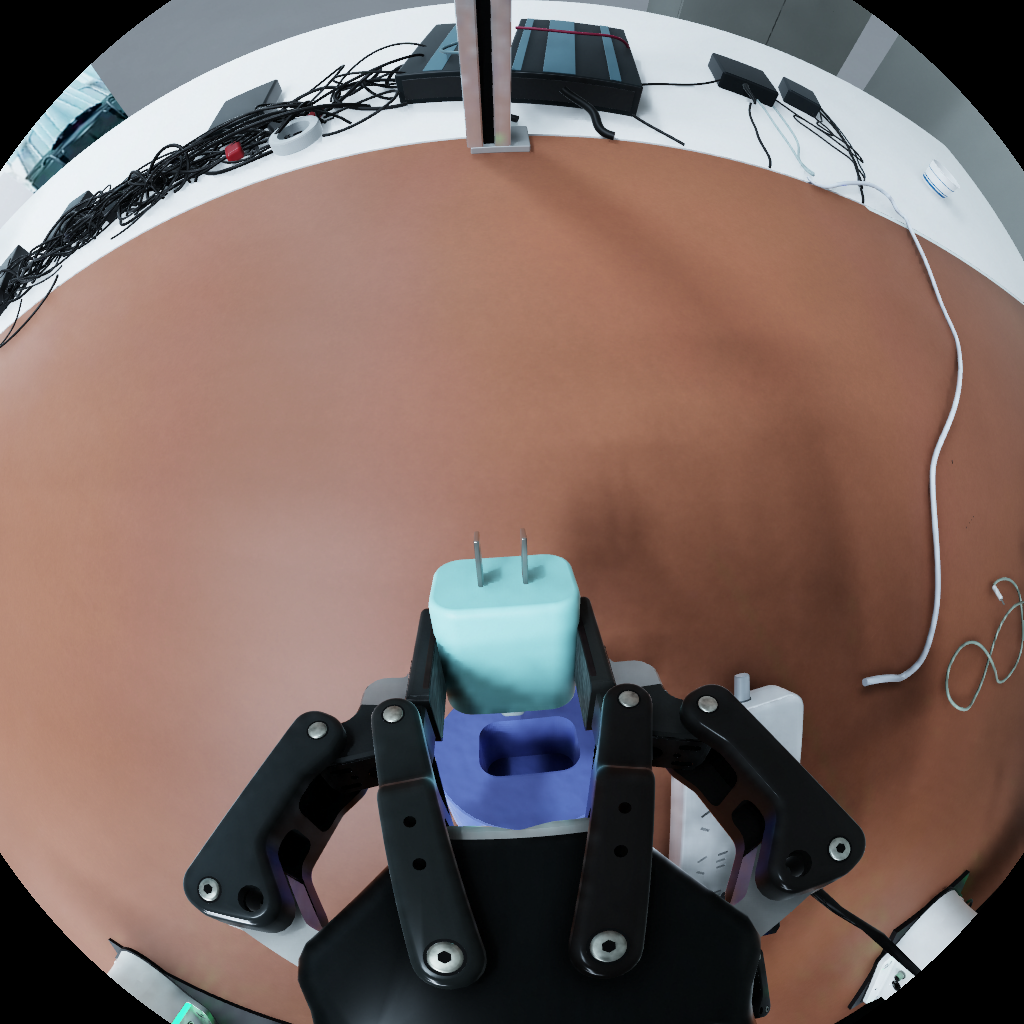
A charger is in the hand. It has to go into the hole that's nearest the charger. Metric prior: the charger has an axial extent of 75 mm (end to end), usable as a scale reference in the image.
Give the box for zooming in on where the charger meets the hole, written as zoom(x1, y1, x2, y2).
zoom(330, 440, 820, 930)
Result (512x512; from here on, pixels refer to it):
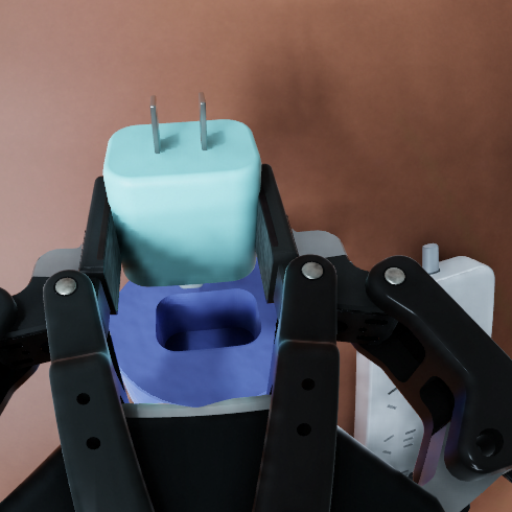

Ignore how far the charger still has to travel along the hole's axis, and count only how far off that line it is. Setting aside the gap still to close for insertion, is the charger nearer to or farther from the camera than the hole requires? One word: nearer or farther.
nearer

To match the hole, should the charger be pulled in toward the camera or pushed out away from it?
Pushed out

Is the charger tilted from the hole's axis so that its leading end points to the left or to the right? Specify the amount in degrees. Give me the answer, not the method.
left, 1.4°

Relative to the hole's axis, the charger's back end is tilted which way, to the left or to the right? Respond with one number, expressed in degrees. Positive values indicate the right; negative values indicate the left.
1.4
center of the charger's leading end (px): (191, 284)
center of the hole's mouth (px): (207, 318)
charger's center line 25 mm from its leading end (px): (187, 235)
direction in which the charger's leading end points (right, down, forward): [0.05, 0.91, 0.41]
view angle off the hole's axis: 33.9°
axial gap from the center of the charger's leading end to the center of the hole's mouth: 38 mm
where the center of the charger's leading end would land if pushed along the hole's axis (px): (197, 337)
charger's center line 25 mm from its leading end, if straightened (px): (185, 236)
